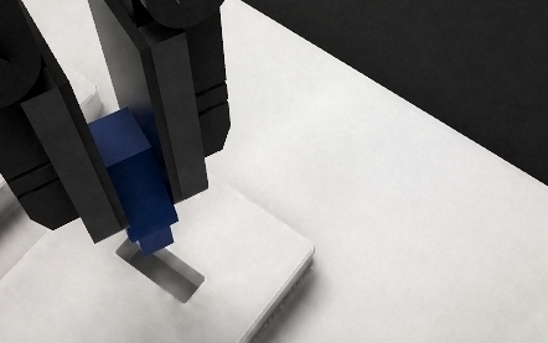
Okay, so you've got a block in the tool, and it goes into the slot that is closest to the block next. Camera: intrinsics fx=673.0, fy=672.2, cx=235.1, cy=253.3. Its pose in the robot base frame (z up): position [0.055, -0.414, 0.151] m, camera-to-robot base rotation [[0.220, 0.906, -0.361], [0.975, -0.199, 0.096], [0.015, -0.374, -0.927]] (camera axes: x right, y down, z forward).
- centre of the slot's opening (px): (160, 265)
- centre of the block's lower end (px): (140, 214)
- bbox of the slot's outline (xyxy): [114, 227, 206, 304]
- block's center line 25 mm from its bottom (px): (116, 140)
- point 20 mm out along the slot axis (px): (150, 227)
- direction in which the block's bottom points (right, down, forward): [0.03, 0.43, 0.90]
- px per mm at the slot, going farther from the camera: 4.3
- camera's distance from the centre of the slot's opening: 14.6 cm
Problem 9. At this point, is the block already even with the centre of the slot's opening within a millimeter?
no
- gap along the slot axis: 14.6 mm
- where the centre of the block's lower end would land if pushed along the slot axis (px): (147, 242)
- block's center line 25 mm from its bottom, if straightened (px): (122, 149)
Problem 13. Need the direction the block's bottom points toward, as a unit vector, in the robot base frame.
[0.07, 0.03, -1.00]
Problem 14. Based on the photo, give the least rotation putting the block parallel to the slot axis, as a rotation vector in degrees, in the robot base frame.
[-2, 4, 0]
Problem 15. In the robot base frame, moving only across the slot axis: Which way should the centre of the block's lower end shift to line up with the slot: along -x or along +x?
+x
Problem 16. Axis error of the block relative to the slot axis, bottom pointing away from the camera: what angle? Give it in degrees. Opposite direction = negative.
-4
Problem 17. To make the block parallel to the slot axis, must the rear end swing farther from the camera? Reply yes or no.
no
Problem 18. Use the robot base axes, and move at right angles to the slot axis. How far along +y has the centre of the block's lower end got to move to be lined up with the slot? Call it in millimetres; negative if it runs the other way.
1.7
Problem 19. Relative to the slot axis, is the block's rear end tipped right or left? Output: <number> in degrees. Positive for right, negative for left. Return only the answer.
-1
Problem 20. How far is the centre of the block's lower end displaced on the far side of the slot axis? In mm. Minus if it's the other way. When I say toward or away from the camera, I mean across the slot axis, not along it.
5.9
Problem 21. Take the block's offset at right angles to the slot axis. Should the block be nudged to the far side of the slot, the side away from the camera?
No
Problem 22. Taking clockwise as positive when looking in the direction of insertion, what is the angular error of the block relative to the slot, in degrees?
25°
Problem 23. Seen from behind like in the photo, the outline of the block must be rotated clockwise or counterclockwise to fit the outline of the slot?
counterclockwise
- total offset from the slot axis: 6.0 mm
